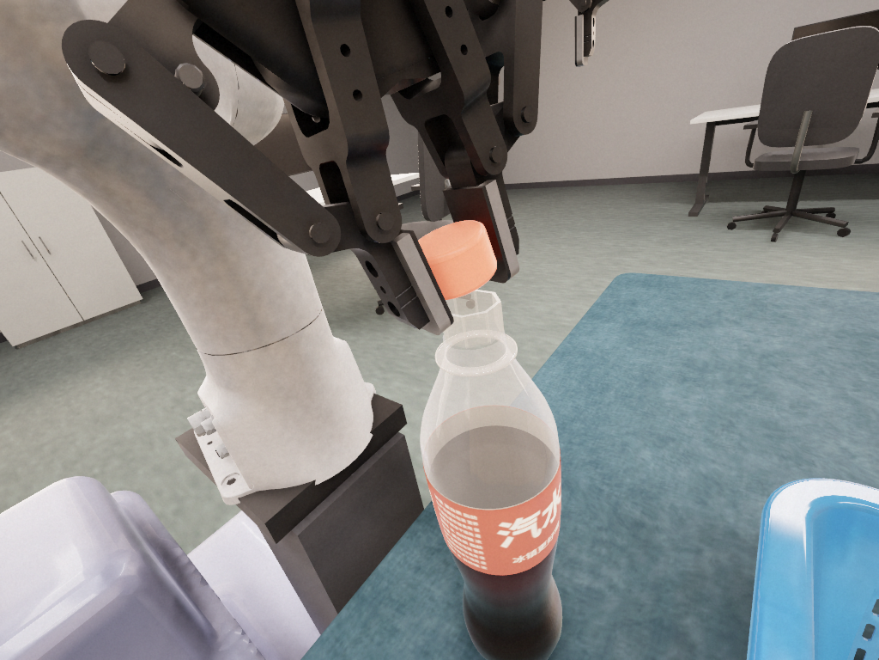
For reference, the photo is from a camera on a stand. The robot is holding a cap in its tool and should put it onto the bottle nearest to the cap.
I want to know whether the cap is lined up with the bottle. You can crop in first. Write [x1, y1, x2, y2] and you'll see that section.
[390, 210, 550, 370]
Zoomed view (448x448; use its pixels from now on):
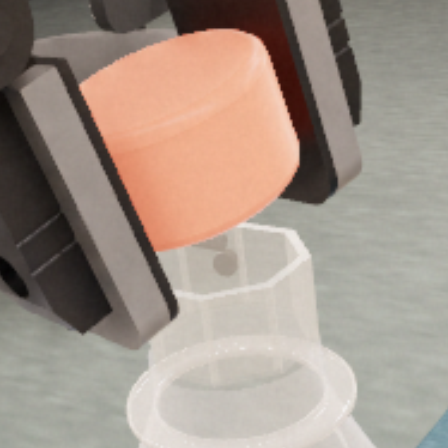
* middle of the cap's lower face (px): [196, 193]
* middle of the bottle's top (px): [221, 258]
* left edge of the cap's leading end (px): [95, 230]
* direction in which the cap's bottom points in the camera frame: [0.37, 0.77, 0.51]
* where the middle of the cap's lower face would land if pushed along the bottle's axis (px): [204, 251]
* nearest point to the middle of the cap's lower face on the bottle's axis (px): [213, 198]
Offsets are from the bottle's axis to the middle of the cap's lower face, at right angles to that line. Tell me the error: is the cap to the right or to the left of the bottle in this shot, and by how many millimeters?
To the left, 2 millimeters
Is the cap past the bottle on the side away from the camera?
Yes
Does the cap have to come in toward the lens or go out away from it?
in
